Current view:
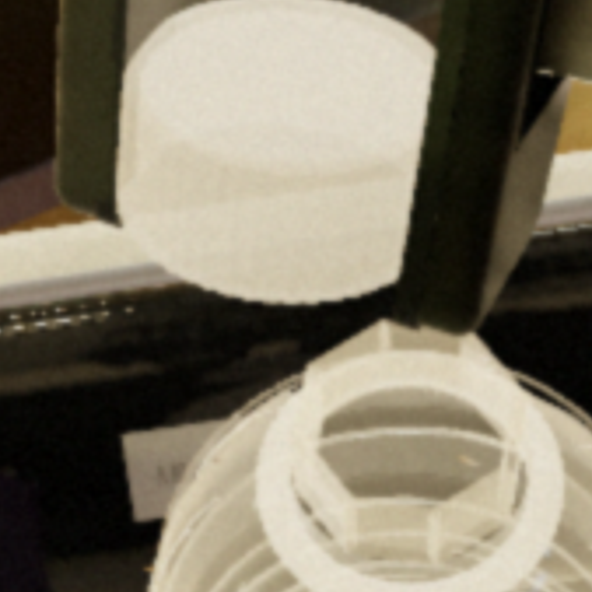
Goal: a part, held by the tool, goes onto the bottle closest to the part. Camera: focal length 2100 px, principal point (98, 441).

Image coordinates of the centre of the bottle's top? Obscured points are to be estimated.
(409, 418)

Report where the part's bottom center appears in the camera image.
(278, 203)

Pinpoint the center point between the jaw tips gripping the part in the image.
(291, 226)

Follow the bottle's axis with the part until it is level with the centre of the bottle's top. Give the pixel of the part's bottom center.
(293, 380)

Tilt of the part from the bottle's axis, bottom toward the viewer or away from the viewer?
toward

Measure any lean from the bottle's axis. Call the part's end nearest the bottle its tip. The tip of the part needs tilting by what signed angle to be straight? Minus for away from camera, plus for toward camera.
-18°

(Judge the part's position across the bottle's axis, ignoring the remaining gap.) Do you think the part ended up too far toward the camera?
No

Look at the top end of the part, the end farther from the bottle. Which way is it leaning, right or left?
Right

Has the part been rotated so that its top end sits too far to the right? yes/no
yes

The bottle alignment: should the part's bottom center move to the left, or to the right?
right

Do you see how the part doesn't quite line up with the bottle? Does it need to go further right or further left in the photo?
It needs to go further right.

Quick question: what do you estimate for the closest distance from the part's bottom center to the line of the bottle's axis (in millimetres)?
13

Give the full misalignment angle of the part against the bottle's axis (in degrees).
20
